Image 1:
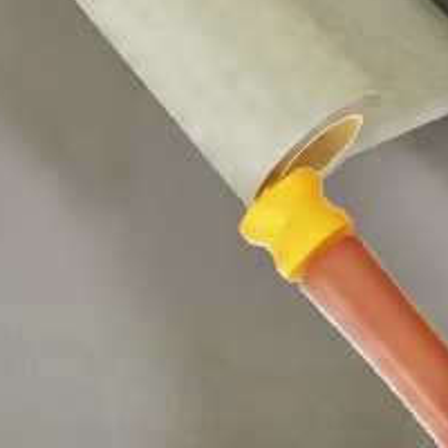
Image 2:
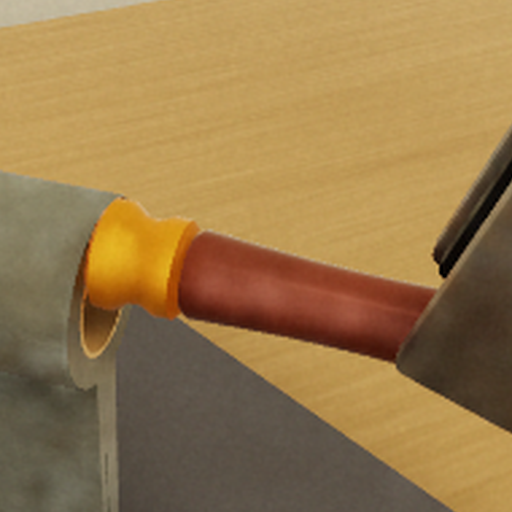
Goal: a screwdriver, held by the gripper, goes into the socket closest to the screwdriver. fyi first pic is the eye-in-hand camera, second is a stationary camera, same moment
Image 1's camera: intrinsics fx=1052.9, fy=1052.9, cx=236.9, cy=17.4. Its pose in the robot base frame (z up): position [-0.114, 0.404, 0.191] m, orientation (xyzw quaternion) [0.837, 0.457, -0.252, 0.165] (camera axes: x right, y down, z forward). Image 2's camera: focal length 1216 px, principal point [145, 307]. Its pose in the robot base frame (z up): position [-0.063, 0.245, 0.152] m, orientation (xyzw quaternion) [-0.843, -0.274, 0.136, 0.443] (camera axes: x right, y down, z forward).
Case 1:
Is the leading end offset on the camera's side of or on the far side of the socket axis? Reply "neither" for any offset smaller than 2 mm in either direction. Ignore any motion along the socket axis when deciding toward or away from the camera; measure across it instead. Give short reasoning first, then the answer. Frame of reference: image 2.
Image 2: leading end at [103, 251], socket at [105, 293]
Image 1: leading end at [273, 196], socket at [319, 155]
Let g be the gap along the axis, d the offset away from image 2's camera, and s the offset downward in image 2
s ≈ -4.4 mm
In image 2 it looks -1.2 mm out along the axis: 0.95 g + 0.31 d + 0.01 s = -1.2
In image 1 it looks -7.5 mm across the axis (right is positive): 0.99 d - 0.11 s = -7.5
Solving: g = 1.4 mm, d = -8.1 mm
So: camera's side
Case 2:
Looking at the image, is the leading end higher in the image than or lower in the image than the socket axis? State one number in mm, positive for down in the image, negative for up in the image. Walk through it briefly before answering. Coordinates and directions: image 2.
Leading end at [103, 251], socket at [105, 293]
Gap along the axis ≈ 1.4 mm
Pushed straight in, it lands at [91, 248]
Its miss has a component of 40.8 px up in the image
Scale that way ≈ 9.29 px/mm
Offset = 40.8 / 9.29 = 4.4 mm
So: -4.4
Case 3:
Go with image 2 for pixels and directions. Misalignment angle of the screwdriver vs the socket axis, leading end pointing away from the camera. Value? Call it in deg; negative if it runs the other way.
0
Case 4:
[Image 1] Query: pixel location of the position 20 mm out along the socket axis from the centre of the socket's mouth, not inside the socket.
[428, 277]
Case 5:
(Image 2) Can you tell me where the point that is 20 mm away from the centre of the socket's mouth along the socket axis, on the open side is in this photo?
[280, 332]
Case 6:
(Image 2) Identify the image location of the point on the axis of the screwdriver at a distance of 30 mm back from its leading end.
[387, 319]
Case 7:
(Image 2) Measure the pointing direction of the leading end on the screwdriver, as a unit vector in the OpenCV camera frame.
[-0.93, -0.23, 0.27]
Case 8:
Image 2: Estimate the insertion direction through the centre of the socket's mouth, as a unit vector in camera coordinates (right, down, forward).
[-0.94, -0.21, 0.28]
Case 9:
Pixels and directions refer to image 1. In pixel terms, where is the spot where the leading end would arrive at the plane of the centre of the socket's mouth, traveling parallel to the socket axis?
[265, 187]
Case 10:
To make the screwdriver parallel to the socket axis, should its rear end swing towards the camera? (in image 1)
yes
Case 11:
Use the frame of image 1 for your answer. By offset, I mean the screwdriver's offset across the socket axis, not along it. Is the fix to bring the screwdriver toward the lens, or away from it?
Away from the lens, 5.1 mm.
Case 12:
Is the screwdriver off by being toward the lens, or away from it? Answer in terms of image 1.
Toward the lens, 5.1 mm.
